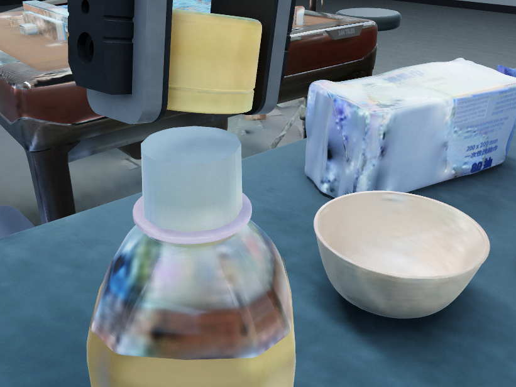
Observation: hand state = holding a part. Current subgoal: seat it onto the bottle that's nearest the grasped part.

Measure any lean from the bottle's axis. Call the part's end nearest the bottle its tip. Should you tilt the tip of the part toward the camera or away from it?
away

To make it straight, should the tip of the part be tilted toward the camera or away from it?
The tip should be tilted 10° away from the camera.

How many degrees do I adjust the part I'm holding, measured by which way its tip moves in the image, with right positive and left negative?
8°

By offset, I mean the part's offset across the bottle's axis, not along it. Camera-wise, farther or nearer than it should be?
Nearer

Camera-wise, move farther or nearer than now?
Farther

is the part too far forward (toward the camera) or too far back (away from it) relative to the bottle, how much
too far forward, 3.5 mm
